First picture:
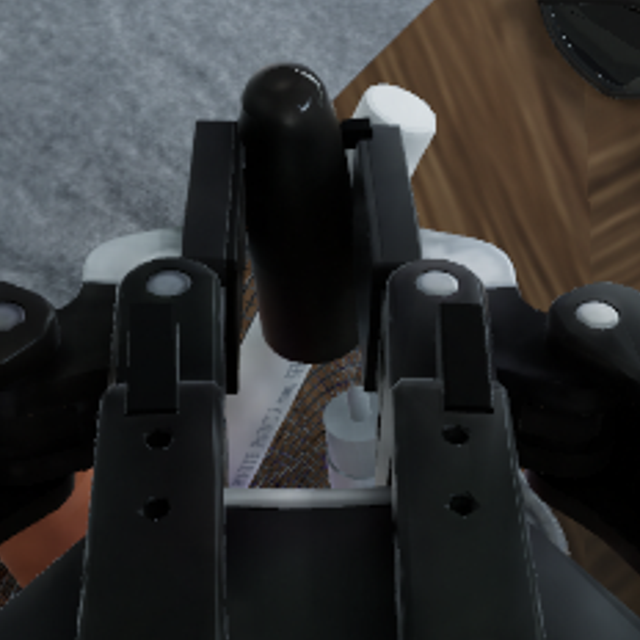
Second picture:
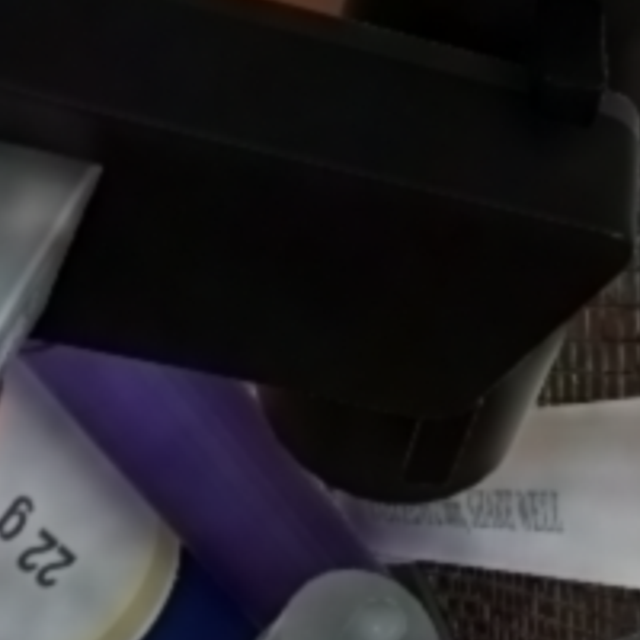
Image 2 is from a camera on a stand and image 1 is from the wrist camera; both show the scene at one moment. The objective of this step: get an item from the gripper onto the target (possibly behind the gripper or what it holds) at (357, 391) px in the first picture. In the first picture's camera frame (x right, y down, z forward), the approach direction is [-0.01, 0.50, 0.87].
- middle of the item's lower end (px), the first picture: x=315, y=322
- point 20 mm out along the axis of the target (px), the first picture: x=353, y=342
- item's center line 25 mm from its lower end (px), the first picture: x=301, y=219
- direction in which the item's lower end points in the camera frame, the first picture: [0.02, 0.66, 0.75]
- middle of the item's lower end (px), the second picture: x=391, y=378
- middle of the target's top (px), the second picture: x=380, y=615
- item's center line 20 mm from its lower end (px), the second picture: x=456, y=192
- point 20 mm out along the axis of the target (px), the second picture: x=374, y=505
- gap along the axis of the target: 26.3 mm
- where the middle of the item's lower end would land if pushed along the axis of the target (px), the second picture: x=396, y=544
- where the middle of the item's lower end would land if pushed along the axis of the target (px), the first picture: x=324, y=388
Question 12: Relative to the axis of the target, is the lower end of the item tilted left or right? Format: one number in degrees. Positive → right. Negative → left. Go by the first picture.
1
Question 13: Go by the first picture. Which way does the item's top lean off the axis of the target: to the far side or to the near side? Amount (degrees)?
far side, 11°
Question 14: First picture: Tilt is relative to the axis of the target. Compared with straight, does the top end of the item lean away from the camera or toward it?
away
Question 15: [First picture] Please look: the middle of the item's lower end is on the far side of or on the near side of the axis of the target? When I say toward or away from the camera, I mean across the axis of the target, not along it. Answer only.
far side
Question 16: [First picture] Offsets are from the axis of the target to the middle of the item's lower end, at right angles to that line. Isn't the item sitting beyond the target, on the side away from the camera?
Yes
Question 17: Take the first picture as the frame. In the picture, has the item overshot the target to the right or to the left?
It has overshot to the left.
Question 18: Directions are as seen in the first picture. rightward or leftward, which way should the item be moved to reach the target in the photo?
rightward
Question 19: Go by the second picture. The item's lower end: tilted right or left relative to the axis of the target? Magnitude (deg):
left, 11°
